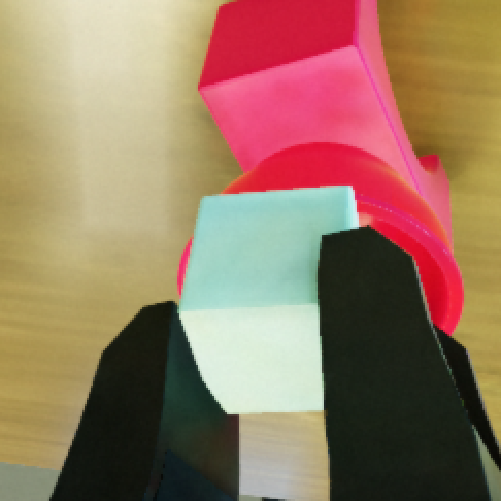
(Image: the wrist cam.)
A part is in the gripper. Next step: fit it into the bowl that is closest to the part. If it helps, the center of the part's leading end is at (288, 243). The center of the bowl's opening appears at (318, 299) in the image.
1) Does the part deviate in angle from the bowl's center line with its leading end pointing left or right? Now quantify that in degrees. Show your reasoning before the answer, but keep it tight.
Leading end at (288, 243)
20 mm back along its center line: (278, 345)
If it were straight, that would be at (276, 346)
The difference has a component of 2.0 px right
At about 7.13 px/mm, that's 2.0 / 7.13 = 0.3 mm
Its rear end leans asin(0.3 / 20) = 1° that way, so its leading end points left
=> 1 degree left

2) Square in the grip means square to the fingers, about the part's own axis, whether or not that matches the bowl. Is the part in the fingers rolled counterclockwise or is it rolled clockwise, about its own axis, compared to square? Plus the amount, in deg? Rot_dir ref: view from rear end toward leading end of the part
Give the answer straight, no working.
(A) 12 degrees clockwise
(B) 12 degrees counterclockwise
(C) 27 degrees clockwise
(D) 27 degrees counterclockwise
A

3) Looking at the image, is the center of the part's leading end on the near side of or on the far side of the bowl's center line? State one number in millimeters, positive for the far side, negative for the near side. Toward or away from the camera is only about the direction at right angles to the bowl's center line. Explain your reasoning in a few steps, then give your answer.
Leading end at (288, 243), bowl at (318, 299)
Gap along the axis ≈ 0.8 mm
Pushed straight in, it lands at (289, 239)
Its miss has a component of 56.6 px to the near side
Scale that way ≈ 4.2 px/mm
Offset = 56.6 / 4.2 = 13.5 mm
=> -13.5

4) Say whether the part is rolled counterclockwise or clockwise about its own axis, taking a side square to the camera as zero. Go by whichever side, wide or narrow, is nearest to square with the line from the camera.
Counterclockwise
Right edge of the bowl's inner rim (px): (447, 313)
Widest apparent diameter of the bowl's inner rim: 258 px
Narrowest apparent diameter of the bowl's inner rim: 168 px
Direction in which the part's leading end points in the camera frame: [0.09, -0.64, 0.76]
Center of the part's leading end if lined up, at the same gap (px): (318, 303)
